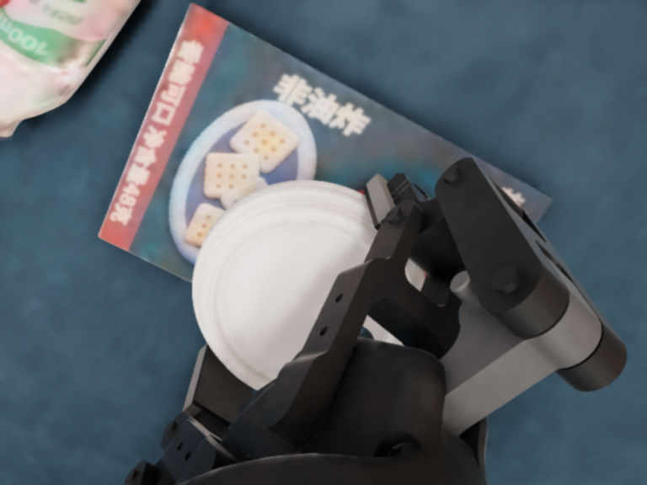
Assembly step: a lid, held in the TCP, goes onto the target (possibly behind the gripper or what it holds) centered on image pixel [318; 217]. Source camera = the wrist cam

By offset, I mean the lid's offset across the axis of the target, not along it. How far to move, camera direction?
23.7 mm toward the camera.
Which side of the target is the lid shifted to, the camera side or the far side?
The far side, 23.7 mm.
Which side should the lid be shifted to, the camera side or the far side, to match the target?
The camera side, 23.7 mm.
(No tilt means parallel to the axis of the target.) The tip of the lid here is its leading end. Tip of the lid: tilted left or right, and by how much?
Right by 2°
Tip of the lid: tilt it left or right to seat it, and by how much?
Left by 2°
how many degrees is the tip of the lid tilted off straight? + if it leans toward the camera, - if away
+3°
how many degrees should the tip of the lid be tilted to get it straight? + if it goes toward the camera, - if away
-3°
